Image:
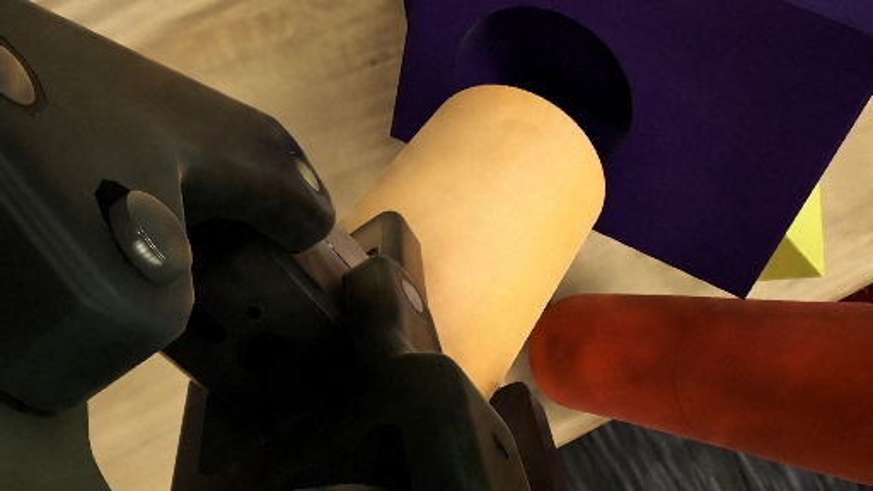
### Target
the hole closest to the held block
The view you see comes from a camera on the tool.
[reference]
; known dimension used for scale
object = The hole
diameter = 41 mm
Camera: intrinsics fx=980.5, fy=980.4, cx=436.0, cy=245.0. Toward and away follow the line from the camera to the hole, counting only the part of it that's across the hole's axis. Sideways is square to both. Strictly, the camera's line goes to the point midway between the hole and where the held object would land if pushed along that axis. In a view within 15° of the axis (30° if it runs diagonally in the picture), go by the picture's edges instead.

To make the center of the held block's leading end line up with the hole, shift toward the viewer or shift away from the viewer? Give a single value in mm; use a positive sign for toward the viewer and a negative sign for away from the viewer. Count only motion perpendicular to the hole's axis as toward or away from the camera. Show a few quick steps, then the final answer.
Leading end at (515, 167), hole at (539, 95)
Gap along the axis ≈ 18.7 mm
Pushed straight in, it lands at (549, 117)
Its miss has a component of 12.4 px away from the viewer
Scale that way ≈ 3.71 px/mm
Offset = 12.4 / 3.71 = 3.3 mm
Answer: +3.3
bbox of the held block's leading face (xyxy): [430, 82, 606, 243]
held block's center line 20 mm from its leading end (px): (472, 227)
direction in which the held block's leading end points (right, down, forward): [0.46, -0.61, 0.65]
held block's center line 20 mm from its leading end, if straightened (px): (473, 227)
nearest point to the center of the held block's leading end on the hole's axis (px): (504, 144)
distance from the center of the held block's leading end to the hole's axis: 5.5 mm
